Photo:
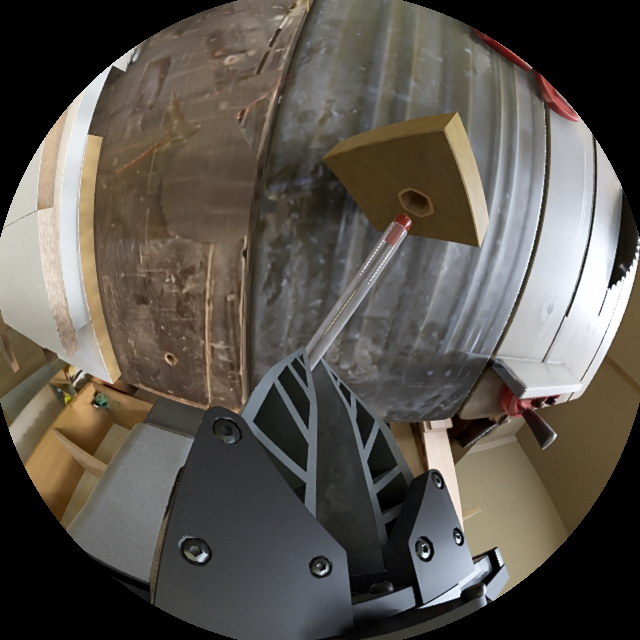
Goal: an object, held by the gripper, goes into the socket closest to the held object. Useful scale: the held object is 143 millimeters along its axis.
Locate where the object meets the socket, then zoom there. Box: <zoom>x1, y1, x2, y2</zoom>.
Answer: <zoom>340, 180, 470, 310</zoom>
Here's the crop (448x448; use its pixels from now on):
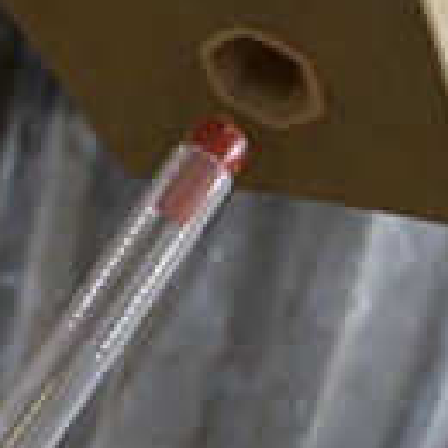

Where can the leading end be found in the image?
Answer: [227, 128]

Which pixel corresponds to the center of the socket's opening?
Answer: [260, 79]

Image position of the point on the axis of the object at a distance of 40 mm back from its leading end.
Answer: [41, 402]

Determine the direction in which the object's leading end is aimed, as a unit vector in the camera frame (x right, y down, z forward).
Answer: [0.56, -0.81, -0.16]

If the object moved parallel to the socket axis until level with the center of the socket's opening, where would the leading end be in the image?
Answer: [253, 88]

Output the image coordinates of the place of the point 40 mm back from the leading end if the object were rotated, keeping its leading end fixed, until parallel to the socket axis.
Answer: [49, 396]

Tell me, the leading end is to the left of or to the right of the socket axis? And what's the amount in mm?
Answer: Left, 0.1 mm

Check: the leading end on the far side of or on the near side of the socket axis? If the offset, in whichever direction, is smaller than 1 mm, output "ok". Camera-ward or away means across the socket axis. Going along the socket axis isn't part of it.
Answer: Far side

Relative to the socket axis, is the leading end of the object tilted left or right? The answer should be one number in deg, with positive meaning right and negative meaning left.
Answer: 0.4

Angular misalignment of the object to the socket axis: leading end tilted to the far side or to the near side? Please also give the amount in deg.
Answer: Near side, 12.3°

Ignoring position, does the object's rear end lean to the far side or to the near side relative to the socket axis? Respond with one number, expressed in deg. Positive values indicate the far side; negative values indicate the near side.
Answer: 12.3
